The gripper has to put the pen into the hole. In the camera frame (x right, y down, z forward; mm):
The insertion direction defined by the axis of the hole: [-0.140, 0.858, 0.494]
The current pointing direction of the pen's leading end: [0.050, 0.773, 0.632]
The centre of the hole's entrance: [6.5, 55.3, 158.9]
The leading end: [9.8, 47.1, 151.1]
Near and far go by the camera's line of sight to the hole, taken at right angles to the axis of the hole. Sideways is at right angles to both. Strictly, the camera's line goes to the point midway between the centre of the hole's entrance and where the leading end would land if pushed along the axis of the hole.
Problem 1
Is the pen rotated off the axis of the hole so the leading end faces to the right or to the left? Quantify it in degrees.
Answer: Right, 8.4°

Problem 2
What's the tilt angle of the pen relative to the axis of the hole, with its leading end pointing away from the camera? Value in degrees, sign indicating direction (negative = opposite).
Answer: 11.6

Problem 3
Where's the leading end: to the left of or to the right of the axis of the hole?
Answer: Right
